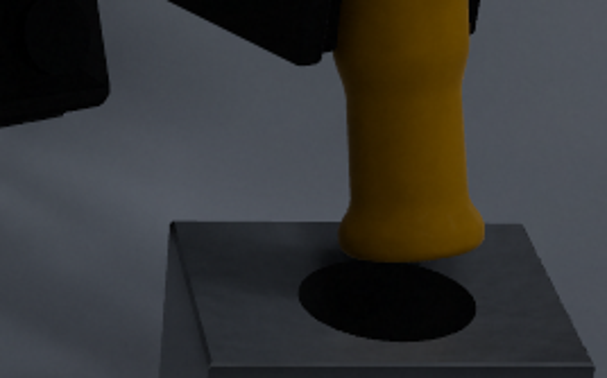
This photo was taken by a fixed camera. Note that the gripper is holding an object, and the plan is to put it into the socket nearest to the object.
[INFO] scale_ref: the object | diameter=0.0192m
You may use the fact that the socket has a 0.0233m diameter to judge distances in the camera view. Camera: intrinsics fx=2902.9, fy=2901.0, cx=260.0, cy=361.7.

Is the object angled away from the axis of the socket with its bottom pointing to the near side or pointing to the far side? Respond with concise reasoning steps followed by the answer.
If it were straight, the object would be seen about 64° from end-on
It's seen about 78° from end-on
Its rear end leans 78 - 64 = 14° to the far side, so its bottom points to the near side
So: near side
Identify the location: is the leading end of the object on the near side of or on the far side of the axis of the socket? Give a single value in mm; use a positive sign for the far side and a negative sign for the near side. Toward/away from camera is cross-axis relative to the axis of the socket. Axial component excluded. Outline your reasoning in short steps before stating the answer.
Bottom at (412, 249), socket at (387, 299)
Gap along the axis ≈ 4.7 mm
Pushed straight in, it lands at (408, 281)
Its miss has a component of 21.0 px to the far side
Scale that way ≈ 3.4 px/mm
Offset = 21.0 / 3.4 = 6.2 mm
So: 6.2
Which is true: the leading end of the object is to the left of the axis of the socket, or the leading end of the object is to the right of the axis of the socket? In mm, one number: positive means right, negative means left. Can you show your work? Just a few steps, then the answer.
Bottom at (412, 249), socket at (387, 299)
Gap along the axis ≈ 4.7 mm
Pushed straight in, it lands at (408, 281)
Its miss has a component of 19.1 px right
Scale that way ≈ 7.65 px/mm
Offset = 19.1 / 7.65 = 2.5 mm
So: 2.5
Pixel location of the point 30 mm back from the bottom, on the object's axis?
(399, 21)
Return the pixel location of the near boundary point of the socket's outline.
(382, 340)
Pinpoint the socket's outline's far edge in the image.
(391, 261)
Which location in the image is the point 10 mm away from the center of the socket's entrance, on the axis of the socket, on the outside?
(394, 230)
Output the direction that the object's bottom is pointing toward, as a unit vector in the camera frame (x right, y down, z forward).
[0.07, 0.97, 0.24]
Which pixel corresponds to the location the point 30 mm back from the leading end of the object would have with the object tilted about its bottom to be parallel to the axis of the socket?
(436, 35)
